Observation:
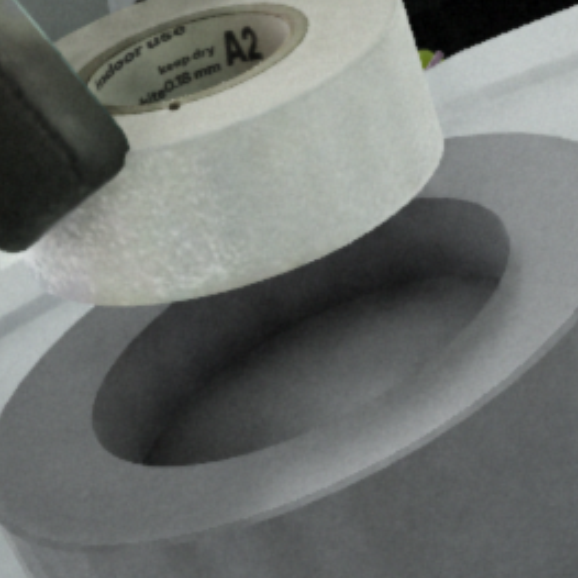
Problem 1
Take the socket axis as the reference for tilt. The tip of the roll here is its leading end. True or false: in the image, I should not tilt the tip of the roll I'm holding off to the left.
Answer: True
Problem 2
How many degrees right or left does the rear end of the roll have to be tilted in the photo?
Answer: 8° left.
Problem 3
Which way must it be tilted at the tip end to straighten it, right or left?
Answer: right
